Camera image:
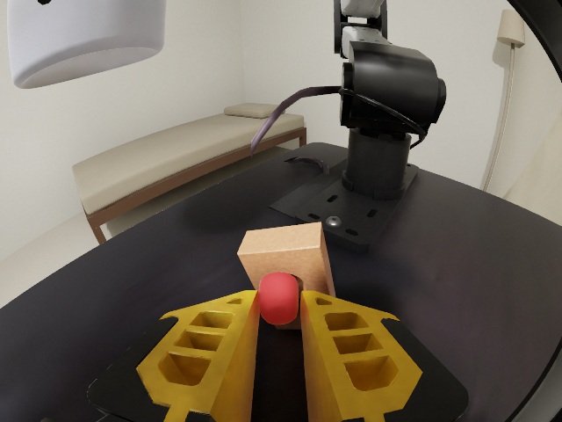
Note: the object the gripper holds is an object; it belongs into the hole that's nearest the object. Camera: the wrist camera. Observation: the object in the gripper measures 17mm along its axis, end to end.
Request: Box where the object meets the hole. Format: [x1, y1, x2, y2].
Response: [220, 250, 330, 360]
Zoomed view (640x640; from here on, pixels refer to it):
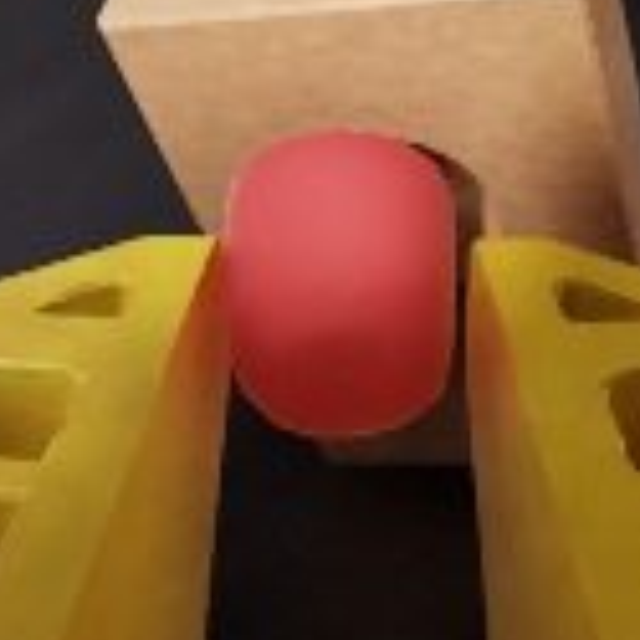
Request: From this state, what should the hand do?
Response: Swing the object's rear end 9° left and 5° farther from the camera, pivoting on its leading end. Shift the object 2.7 mm right and 3.7 mm farther from the camera. Then guide it straight in.
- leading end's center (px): (341, 204)
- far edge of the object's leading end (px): (328, 275)
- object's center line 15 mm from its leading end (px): (338, 371)
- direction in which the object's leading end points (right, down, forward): [0.00, -0.50, 0.87]
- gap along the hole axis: 2.1 mm
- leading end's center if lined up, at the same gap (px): (371, 241)
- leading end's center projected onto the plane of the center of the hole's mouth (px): (346, 182)
